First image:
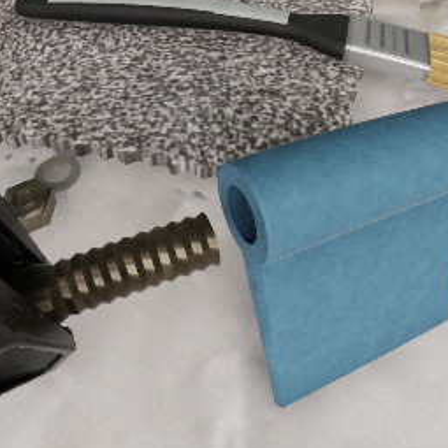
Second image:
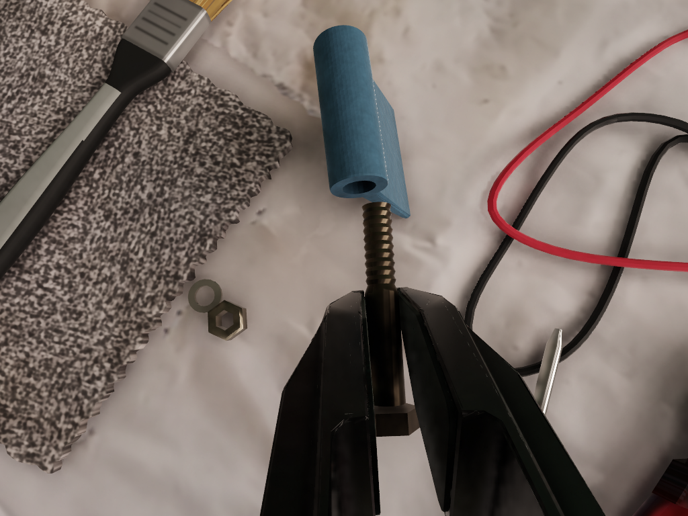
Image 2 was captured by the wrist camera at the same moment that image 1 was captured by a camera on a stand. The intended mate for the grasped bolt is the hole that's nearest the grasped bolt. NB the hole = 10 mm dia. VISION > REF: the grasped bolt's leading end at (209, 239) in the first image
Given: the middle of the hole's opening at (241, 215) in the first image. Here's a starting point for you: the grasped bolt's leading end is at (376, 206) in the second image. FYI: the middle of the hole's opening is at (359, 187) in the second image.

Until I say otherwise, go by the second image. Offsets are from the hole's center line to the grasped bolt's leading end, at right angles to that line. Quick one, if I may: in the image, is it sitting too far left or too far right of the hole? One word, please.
right

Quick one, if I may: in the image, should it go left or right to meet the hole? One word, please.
left

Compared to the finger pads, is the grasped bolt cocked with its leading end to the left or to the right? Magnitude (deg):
2 degrees right

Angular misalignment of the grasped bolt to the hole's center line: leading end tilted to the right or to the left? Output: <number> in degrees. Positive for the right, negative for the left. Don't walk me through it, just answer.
4

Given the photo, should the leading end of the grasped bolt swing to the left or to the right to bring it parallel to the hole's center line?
left

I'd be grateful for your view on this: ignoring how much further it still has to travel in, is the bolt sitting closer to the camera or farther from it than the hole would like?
closer

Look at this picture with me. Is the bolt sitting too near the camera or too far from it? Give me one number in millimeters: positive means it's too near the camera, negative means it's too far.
+2.5 mm

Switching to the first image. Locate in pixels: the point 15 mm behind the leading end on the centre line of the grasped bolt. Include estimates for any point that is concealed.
(111, 272)

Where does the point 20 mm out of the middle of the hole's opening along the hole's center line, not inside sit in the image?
(121, 261)

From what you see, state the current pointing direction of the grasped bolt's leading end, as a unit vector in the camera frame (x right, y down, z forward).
[0.89, -0.34, 0.30]

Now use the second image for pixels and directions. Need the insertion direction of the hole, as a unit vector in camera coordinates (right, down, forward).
[-0.12, -0.98, 0.19]

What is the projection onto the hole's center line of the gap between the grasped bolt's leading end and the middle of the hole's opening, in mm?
7.4

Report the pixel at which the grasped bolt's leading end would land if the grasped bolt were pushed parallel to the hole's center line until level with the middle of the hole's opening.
(372, 182)

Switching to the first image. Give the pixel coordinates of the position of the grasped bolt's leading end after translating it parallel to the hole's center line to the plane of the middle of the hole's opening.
(254, 222)
